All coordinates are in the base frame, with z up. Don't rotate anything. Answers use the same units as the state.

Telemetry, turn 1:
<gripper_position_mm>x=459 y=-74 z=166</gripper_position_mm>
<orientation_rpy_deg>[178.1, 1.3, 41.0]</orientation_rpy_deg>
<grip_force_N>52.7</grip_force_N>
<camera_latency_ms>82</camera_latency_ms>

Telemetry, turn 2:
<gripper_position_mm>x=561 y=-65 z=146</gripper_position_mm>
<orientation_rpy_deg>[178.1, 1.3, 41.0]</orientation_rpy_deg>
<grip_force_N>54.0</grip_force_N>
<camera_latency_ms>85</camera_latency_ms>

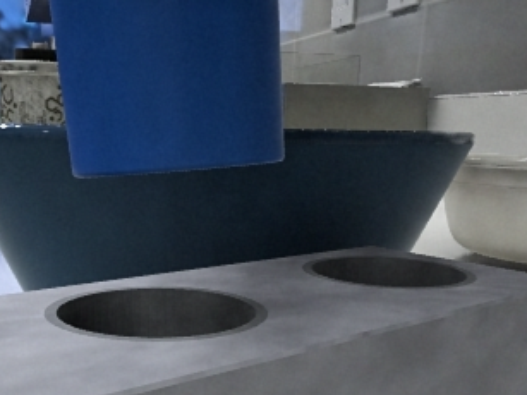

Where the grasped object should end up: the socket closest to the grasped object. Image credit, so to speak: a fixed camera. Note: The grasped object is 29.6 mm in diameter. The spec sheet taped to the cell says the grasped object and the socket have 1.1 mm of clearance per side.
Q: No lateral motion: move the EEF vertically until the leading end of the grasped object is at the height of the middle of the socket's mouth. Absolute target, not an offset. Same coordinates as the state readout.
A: x=561 y=-65 z=124
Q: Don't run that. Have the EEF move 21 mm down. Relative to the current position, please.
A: x=0 y=0 z=-21
